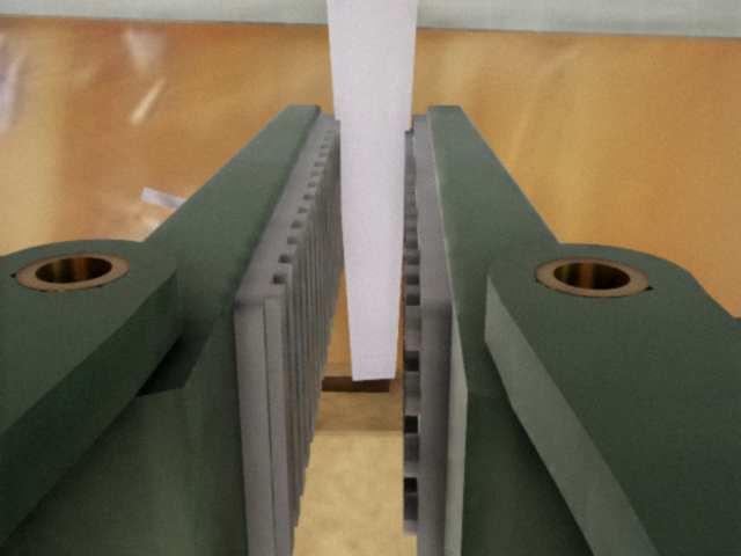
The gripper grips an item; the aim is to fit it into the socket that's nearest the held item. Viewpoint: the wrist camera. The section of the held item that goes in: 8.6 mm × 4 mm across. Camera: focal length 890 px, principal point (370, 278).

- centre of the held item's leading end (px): (374, 375)
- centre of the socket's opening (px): (354, 384)
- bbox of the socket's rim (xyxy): [316, 376, 390, 392]
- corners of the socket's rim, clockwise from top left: (320, 376), (390, 376), (389, 392), (316, 392)
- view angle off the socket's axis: 67°
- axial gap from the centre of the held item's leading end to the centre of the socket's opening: 0.5 mm
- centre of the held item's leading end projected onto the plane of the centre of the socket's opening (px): (374, 378)
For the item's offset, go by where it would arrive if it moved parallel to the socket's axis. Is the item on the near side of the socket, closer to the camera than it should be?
No
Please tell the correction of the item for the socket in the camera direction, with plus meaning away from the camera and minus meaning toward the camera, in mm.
-2.1 mm
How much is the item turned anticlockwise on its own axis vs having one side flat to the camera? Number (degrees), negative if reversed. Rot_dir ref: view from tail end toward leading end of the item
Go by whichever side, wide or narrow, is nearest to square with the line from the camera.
-3
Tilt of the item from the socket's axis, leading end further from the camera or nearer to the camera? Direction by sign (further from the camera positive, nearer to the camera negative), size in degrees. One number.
4
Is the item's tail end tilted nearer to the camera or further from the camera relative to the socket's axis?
nearer
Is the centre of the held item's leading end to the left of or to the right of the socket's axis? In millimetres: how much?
3.0 mm right
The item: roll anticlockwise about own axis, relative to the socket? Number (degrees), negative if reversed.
-1
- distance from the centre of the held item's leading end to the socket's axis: 3.7 mm
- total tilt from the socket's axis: 4°
